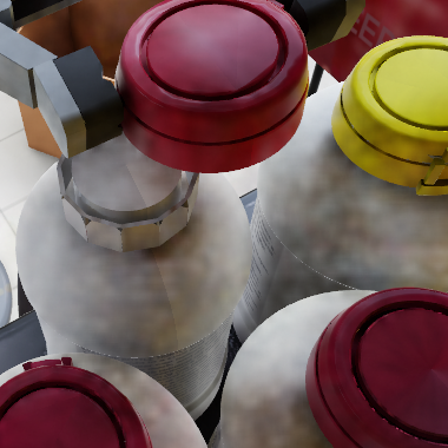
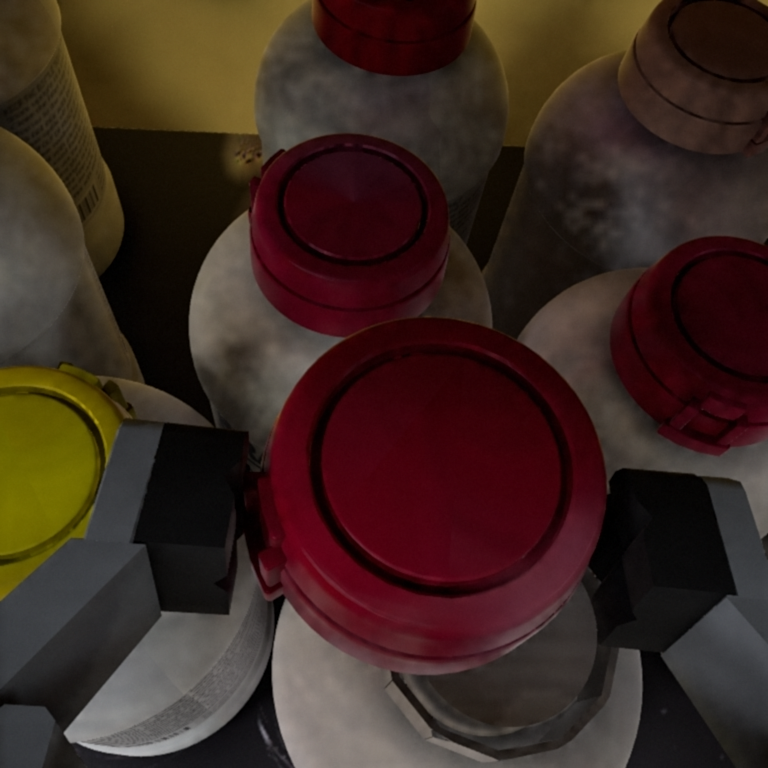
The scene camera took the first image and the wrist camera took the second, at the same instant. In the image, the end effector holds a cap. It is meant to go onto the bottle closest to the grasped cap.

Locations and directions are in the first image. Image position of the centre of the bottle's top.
(125,165)
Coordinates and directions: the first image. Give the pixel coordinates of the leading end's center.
(209,98)
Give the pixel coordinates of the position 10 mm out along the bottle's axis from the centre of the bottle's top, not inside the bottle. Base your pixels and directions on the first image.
(124,143)
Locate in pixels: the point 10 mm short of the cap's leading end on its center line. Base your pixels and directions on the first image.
(212,70)
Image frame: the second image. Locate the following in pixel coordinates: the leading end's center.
(413,508)
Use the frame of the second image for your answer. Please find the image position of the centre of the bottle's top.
(504,623)
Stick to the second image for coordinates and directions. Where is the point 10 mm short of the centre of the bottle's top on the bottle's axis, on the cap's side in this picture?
(519,611)
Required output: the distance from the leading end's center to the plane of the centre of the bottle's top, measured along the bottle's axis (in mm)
26.4 mm
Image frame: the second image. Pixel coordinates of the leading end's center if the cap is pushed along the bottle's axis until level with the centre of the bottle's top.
(393,556)
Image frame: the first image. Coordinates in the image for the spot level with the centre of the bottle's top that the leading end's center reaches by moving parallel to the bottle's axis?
(202,162)
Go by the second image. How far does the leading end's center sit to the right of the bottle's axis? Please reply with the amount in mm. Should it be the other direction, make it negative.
-18.2
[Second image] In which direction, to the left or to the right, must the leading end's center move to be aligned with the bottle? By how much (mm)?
Right, 18.2 mm
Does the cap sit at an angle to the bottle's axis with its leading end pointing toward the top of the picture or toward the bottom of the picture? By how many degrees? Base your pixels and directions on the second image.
0°
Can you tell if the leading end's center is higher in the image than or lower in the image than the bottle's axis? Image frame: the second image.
Higher
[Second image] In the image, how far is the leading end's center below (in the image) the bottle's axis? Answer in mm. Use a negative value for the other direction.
-10.6
